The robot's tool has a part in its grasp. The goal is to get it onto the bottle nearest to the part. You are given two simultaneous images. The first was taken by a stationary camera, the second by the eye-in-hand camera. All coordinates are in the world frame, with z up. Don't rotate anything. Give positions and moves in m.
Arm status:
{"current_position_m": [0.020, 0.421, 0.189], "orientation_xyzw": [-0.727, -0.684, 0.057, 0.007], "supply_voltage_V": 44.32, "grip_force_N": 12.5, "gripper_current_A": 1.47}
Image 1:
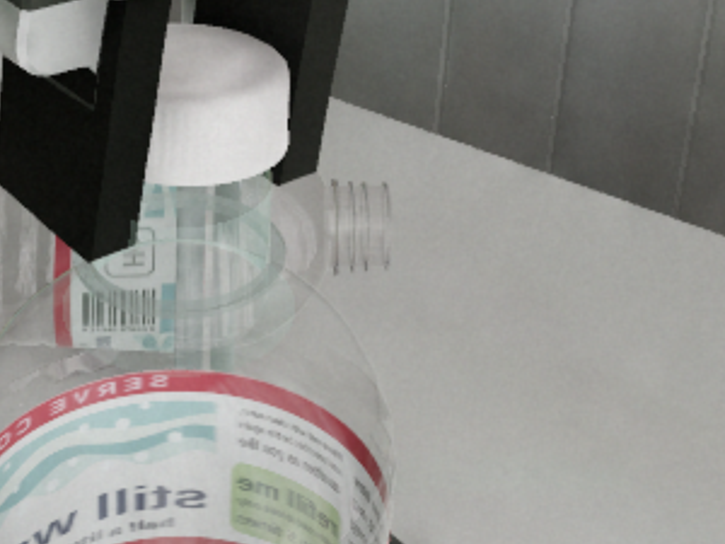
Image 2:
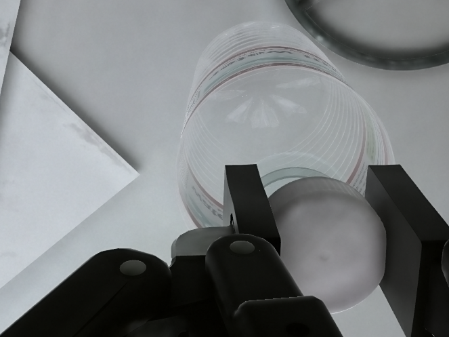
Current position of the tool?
[0.020, 0.421, 0.189]
